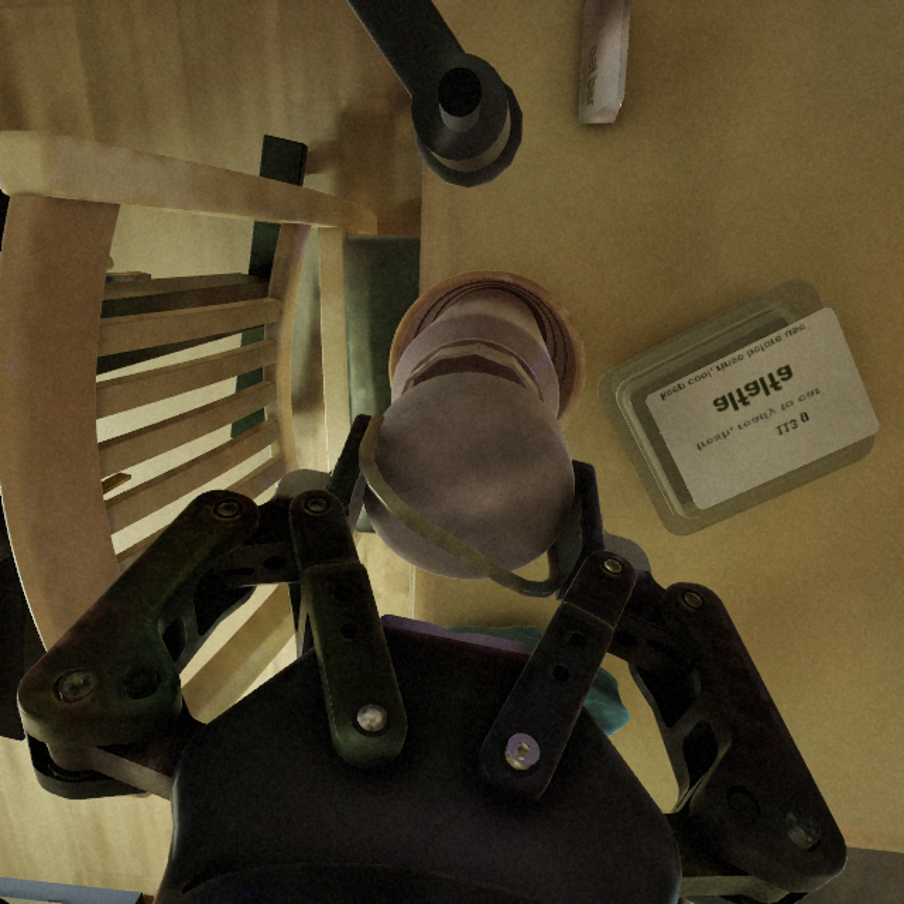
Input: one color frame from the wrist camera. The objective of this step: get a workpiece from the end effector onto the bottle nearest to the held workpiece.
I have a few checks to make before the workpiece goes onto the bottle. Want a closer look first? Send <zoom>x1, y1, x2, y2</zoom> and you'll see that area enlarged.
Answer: <zoom>340, 250, 700, 610</zoom>
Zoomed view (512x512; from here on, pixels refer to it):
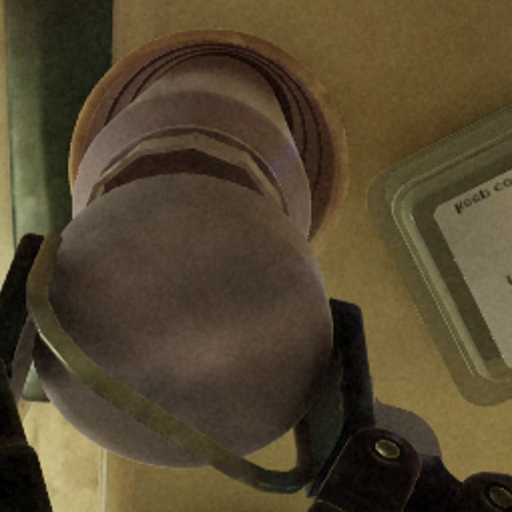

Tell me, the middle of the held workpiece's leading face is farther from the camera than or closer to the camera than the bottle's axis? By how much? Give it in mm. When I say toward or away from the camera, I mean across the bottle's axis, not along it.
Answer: 2.1 mm farther

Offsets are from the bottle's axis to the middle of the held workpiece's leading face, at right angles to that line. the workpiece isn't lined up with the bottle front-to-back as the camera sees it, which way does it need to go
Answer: forward, toward the camera

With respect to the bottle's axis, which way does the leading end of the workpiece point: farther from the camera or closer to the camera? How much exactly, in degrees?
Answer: 9° closer

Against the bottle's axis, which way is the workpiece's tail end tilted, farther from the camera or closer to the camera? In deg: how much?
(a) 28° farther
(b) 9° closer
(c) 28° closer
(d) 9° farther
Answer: d

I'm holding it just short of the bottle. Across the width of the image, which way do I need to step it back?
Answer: To the left.

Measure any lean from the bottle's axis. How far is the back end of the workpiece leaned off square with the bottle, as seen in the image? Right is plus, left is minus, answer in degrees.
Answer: 3°

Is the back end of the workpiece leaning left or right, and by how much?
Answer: Right, 3°
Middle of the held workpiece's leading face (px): (182, 306)
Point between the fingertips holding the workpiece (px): (185, 289)
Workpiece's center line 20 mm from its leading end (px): (178, 355)
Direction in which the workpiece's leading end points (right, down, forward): [0.06, -0.45, 0.89]
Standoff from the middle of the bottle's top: 36.9 mm
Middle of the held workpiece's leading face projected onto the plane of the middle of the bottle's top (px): (191, 259)
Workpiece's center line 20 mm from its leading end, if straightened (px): (176, 339)
